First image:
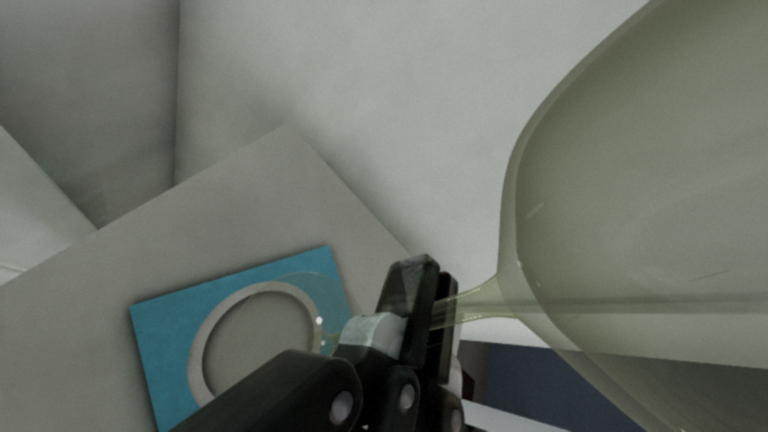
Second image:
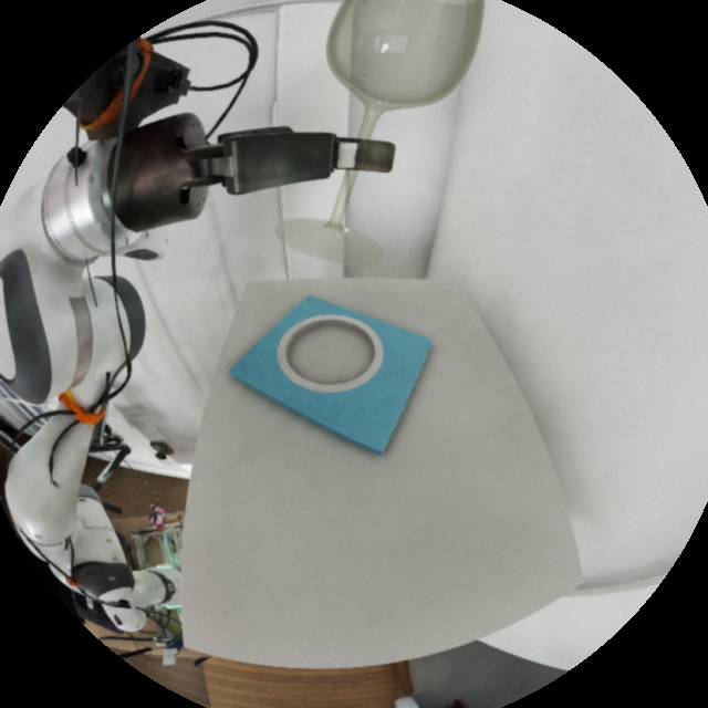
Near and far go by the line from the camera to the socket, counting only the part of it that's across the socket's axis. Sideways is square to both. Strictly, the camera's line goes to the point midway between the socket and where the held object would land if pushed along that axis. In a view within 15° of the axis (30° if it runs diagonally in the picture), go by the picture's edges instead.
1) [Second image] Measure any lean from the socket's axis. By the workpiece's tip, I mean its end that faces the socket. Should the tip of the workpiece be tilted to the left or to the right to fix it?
The tip should be tilted to the right.
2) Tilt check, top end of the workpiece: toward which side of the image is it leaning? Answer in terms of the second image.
Right
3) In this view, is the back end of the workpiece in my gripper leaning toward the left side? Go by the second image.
No
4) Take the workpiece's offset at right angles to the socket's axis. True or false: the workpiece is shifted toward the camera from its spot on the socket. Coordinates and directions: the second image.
False
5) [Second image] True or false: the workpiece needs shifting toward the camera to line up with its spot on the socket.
True
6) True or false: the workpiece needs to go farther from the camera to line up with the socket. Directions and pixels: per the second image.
False
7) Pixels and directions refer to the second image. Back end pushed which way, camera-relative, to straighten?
Toward the camera.
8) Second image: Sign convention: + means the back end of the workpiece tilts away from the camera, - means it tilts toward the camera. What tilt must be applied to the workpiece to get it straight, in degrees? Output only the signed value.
-2
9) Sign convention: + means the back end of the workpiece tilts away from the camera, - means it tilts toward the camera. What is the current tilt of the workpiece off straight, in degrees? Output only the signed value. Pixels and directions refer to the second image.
+2
